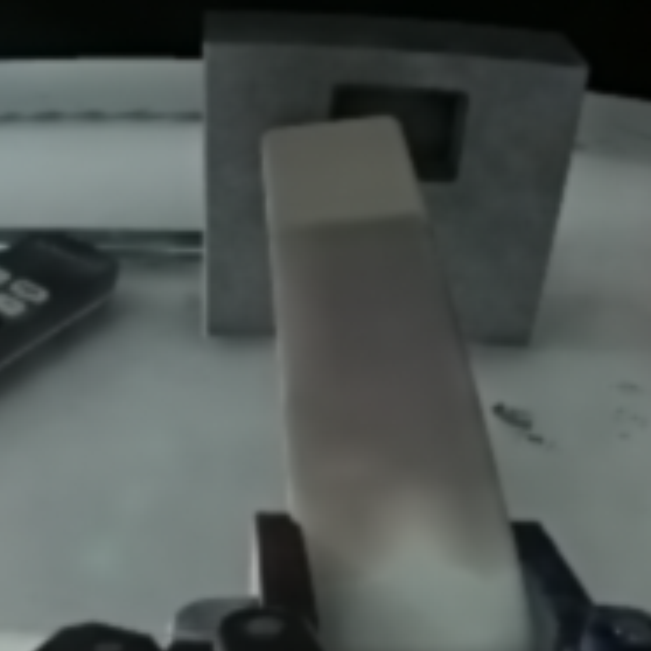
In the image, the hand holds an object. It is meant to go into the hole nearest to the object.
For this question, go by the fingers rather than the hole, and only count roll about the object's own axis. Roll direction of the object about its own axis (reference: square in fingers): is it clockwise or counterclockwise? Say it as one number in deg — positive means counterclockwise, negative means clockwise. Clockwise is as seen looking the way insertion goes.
11

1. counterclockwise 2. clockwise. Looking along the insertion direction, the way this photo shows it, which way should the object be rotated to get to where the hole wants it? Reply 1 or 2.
2

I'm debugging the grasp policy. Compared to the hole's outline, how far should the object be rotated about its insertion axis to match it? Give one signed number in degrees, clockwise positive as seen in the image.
10°

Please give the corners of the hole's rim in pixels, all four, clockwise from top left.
(332, 82), (470, 91), (457, 183), (325, 176)

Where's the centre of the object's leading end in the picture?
(334, 163)

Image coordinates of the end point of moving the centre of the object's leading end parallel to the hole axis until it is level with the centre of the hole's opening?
(329, 136)

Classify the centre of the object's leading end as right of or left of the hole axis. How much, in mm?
Left, 17.6 mm

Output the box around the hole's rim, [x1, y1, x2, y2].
[325, 82, 470, 183]

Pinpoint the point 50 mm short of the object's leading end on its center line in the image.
(352, 278)

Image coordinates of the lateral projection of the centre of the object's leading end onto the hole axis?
(405, 160)

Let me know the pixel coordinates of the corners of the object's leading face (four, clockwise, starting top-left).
(263, 127), (393, 112), (401, 198), (278, 212)

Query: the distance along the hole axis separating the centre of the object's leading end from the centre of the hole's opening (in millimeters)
16.4 mm

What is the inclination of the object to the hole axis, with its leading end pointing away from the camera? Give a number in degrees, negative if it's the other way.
-4

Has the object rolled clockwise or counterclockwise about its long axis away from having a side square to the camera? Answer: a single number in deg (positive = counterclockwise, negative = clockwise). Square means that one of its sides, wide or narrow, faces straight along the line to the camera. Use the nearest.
-2
